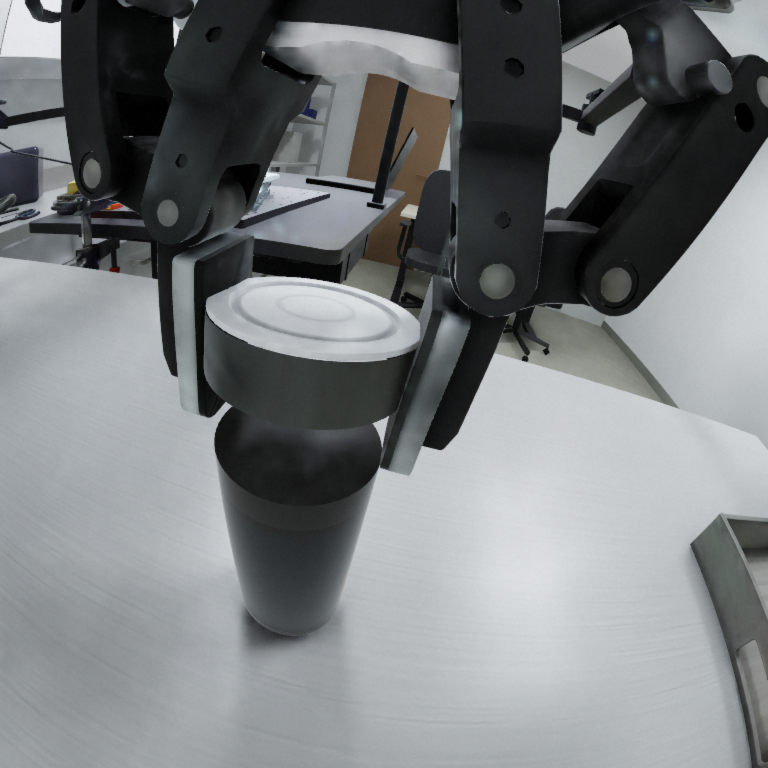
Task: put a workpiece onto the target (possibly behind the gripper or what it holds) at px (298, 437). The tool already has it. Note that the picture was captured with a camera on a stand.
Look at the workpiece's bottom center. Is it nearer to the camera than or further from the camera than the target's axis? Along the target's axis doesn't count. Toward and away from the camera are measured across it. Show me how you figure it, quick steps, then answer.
Bottom at [306, 367], target at [298, 437]
Gap along the axis ≈ 21.3 mm
Pushed straight on, it lands at [299, 445]
Its miss has a component of 7.5 px nearer to the camera
Scale that way ≈ 2.93 px/mm
Offset = 7.5 / 2.93 = 2.6 mm
Answer: nearer
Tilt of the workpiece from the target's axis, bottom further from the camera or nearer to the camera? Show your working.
If it were straight, the workpiece would be seen about 57° from end-on
It's seen about 63° from end-on
Its rear end leans 63 - 57 = 6° further from the camera, so its bottom points nearer to the camera
Answer: nearer
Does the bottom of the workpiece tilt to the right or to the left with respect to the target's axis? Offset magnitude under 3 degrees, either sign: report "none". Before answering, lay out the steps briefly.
Bottom at [306, 367]
10 mm back along its center line: [314, 320]
If it were straight, that would be at [312, 322]
The difference has a component of 1.8 px to the right
At about 5.35 px/mm, that's 1.8 / 5.35 = 0.3 mm
Its rear end leans asin(0.3 / 10) = 2° that way, so its bottom points to the left
Answer: none
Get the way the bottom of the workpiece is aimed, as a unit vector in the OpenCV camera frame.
[-0.22, 0.86, 0.46]
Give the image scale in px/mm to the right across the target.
4.2
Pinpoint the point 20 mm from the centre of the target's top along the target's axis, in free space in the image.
[305, 366]
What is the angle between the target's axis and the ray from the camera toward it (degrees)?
47 degrees
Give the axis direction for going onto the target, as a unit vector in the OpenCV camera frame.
[-0.20, 0.82, 0.54]
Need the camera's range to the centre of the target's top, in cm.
9.0 cm
